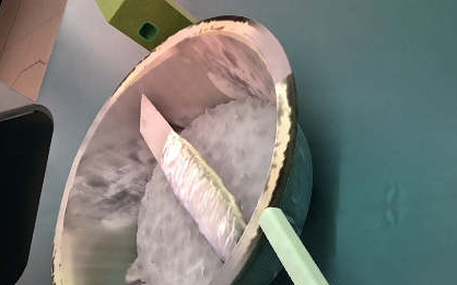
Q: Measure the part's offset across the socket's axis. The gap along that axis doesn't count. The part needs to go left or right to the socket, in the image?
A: Right
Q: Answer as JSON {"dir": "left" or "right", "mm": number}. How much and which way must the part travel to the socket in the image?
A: {"dir": "right", "mm": 2.2}
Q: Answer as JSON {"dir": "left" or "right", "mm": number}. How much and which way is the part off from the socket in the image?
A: {"dir": "left", "mm": 2.2}
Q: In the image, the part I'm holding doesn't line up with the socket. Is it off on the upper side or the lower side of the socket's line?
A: upper
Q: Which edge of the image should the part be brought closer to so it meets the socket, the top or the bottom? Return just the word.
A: bottom
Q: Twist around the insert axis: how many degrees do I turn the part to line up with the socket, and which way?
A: 16°, clockwise
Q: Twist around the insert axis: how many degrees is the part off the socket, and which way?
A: 16°, counterclockwise
